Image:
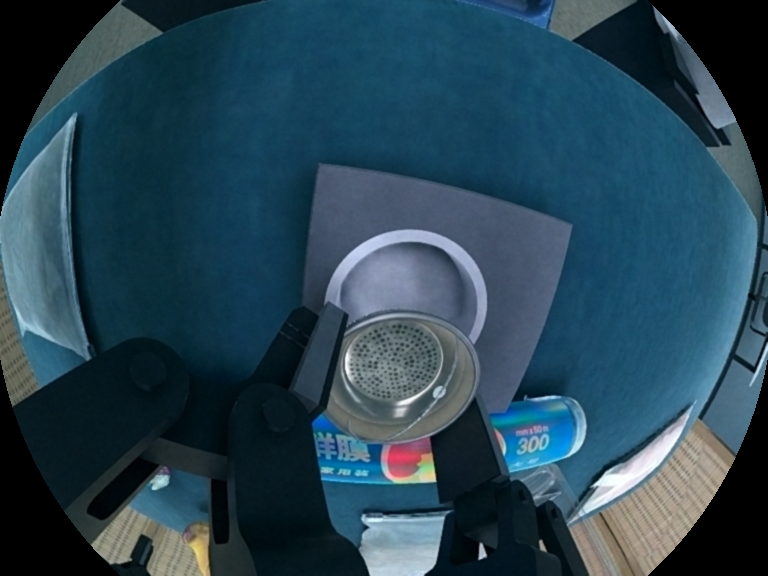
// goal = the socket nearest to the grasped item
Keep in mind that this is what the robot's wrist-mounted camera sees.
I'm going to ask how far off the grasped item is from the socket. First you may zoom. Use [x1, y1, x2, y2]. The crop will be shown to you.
[190, 140, 540, 490]
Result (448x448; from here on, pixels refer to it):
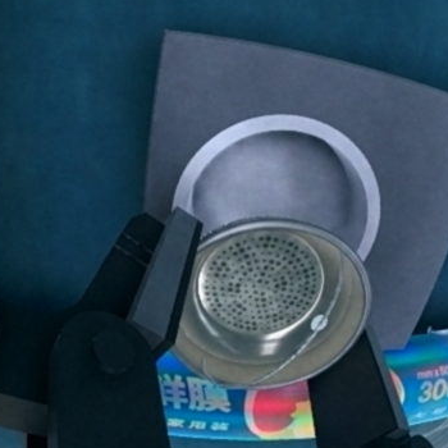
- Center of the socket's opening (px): (279, 223)
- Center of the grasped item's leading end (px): (261, 286)
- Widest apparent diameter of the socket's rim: 183 px
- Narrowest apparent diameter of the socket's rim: 168 px
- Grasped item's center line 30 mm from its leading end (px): (276, 367)
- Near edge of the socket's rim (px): (259, 132)
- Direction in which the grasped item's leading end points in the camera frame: [-0.07, -0.30, 0.95]
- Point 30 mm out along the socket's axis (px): (297, 274)
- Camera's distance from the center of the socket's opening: 10.6 cm
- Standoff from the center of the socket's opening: 18 mm
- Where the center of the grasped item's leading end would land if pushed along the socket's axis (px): (256, 254)
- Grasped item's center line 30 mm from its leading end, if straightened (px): (273, 367)
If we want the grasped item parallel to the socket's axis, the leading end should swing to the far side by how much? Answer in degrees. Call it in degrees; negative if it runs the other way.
0
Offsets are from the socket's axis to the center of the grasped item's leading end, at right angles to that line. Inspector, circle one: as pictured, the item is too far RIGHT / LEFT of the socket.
Left
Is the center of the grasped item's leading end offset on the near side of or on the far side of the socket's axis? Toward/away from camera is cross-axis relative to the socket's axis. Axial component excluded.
Far side
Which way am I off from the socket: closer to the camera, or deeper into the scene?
Deeper into the scene.
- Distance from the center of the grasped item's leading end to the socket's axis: 13 mm
